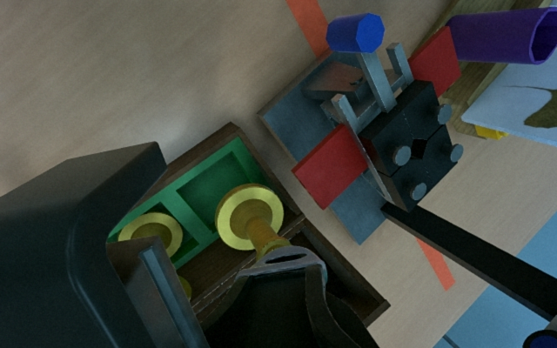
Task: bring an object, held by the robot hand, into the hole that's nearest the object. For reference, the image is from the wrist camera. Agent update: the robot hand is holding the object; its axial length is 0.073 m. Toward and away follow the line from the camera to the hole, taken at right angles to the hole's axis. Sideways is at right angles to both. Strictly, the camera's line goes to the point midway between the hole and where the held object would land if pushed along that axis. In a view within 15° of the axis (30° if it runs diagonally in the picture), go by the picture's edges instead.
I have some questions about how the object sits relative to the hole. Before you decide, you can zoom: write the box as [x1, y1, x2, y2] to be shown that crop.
[130, 150, 310, 330]
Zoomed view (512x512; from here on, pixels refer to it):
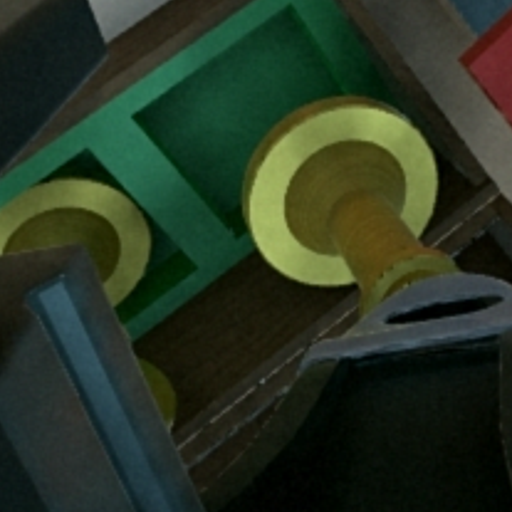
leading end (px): (338,186)
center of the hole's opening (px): (262,125)
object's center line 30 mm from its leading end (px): (385,257)
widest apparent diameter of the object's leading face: 196 px
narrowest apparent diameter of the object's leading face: 167 px
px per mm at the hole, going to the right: 4.3
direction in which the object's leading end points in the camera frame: [-0.36, -0.30, 0.88]
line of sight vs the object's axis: 30°
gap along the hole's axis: 33 mm
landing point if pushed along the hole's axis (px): (287,122)
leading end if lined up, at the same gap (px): (311,191)
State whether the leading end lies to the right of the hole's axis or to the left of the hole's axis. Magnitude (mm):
right, 5 mm
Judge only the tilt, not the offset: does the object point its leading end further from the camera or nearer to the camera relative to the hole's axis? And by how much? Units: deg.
further, 6°
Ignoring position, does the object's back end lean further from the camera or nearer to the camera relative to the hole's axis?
nearer
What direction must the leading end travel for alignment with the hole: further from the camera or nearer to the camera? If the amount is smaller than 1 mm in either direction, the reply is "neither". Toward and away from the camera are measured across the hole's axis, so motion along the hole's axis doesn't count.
nearer
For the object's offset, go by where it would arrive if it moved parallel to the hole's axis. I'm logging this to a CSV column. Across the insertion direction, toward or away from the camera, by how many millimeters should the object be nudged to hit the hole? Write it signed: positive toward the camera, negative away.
3
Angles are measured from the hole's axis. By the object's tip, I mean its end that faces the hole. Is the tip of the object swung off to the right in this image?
Yes.
